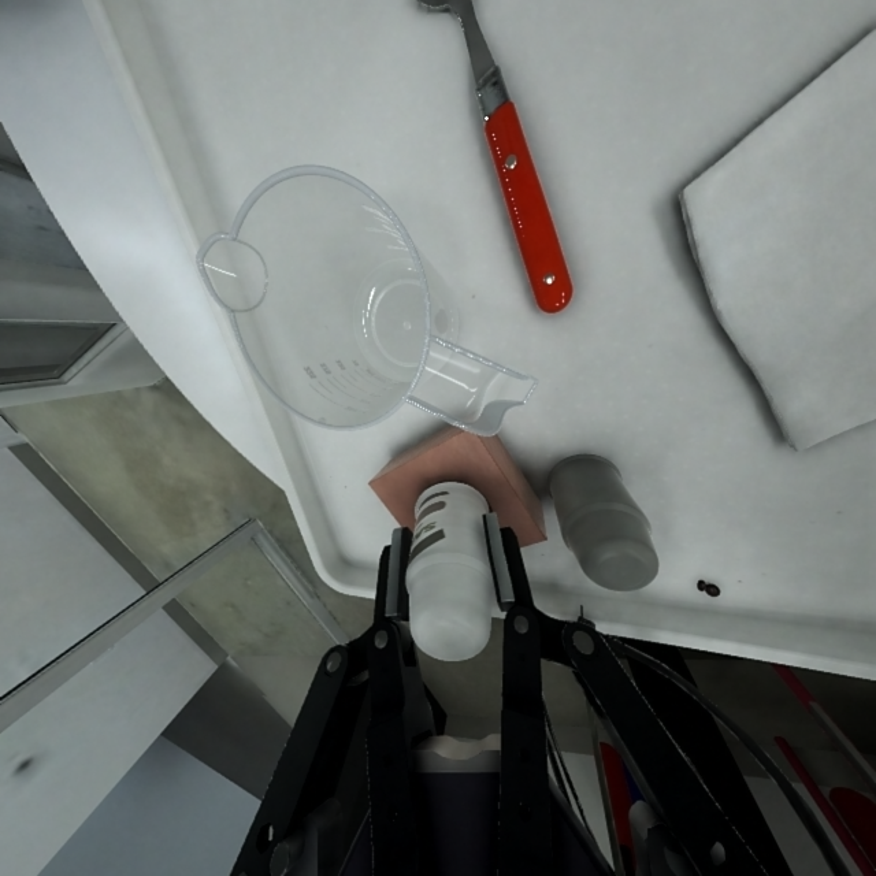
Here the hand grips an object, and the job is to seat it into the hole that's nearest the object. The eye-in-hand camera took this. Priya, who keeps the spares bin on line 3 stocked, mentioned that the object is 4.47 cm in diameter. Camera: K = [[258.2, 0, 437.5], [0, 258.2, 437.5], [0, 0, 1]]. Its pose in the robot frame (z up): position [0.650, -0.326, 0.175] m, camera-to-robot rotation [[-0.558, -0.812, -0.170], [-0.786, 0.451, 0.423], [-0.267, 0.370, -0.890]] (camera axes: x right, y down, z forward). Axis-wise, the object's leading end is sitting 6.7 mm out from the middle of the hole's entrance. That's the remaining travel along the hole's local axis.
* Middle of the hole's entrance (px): [454, 514]
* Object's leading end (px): [451, 511]
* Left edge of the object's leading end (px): [416, 503]
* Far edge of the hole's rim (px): [445, 540]
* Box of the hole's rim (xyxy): [418, 480, 493, 544]
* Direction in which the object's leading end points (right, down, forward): [0.06, -0.39, 0.92]
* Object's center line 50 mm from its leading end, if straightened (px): [426, 582]
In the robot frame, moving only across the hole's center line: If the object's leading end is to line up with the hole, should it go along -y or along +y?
+y
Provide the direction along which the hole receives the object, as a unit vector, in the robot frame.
[0.00, 0.00, -1.00]
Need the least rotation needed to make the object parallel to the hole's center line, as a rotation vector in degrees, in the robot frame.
[-10, 7, 0]
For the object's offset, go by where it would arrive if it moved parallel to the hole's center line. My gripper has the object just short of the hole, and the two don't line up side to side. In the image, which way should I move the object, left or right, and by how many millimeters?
Right, 2.3 mm
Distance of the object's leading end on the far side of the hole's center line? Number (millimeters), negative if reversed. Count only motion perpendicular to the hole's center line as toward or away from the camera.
-6.7
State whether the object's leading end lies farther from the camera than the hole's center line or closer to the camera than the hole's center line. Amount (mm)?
Closer, 6.7 mm
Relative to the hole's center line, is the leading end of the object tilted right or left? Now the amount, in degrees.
Left, 12 degrees
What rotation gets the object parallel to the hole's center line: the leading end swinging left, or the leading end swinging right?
Right
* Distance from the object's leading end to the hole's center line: 7.0 mm
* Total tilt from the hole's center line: 12 degrees
